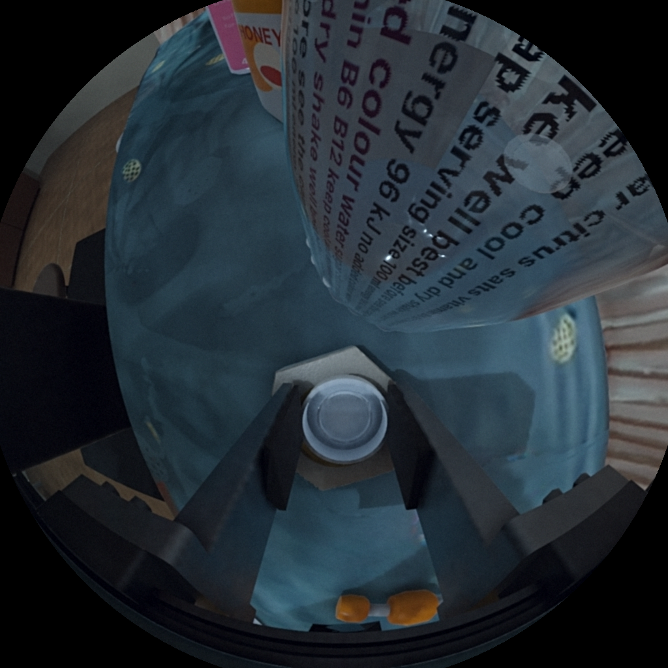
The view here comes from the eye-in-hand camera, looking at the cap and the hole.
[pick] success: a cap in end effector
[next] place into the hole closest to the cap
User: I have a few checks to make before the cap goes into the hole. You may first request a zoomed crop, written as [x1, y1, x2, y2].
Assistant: [270, 300, 460, 490]
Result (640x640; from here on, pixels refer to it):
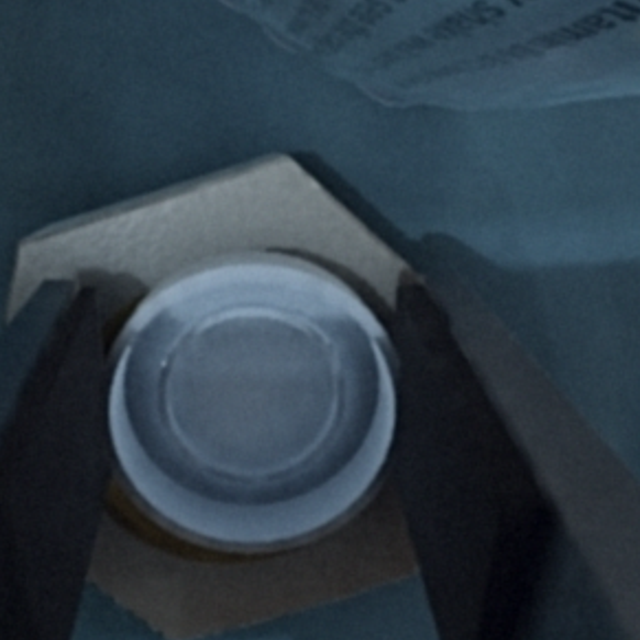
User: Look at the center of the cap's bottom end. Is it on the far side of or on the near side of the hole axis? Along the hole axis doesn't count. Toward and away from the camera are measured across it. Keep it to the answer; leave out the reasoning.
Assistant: near side
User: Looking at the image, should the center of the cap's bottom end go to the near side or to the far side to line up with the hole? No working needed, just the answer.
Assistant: far side
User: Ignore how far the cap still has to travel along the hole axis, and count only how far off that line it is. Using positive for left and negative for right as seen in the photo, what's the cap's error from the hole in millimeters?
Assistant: -3.3 mm
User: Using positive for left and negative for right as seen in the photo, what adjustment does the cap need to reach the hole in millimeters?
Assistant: +3.3 mm
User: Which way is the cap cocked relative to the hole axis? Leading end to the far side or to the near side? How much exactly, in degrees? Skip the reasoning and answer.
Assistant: far side, 1°
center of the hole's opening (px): (227, 427)
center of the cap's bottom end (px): (251, 385)
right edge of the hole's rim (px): (372, 415)
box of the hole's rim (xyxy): [81, 286, 371, 553]
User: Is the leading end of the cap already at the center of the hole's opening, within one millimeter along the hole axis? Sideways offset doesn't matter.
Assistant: yes
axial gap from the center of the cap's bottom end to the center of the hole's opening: 0.06 cm
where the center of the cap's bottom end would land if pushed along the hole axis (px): (251, 384)
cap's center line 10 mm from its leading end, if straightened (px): (254, 412)
